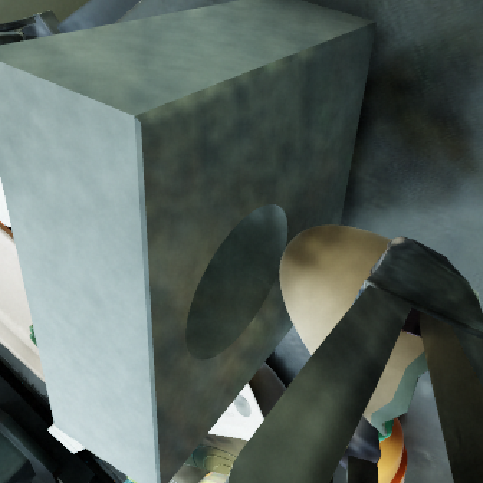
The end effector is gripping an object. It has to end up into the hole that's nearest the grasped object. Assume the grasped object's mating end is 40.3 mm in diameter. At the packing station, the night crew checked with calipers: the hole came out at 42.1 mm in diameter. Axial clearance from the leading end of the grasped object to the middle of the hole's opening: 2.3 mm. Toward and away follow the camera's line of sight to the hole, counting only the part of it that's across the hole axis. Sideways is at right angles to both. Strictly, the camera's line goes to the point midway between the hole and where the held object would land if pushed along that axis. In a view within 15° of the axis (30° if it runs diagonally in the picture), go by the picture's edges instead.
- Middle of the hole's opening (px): (243, 280)
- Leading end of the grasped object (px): (291, 242)
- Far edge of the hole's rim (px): (270, 288)
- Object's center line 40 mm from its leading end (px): (400, 334)
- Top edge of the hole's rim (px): (280, 207)
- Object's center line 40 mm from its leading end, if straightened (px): (419, 299)
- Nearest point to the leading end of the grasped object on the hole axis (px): (250, 283)
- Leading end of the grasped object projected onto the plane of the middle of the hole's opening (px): (285, 239)
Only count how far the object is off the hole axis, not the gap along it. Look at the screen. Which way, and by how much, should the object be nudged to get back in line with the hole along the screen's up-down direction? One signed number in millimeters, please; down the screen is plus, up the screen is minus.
+14.5 mm
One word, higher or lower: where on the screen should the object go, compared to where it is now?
lower
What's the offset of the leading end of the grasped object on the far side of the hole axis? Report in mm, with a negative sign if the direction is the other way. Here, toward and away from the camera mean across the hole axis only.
13.6
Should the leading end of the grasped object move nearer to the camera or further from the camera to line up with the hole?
Nearer
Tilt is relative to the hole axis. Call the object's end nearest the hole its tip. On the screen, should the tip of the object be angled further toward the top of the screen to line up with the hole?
No
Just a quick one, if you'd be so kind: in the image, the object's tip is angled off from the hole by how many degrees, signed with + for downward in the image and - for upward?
-15°
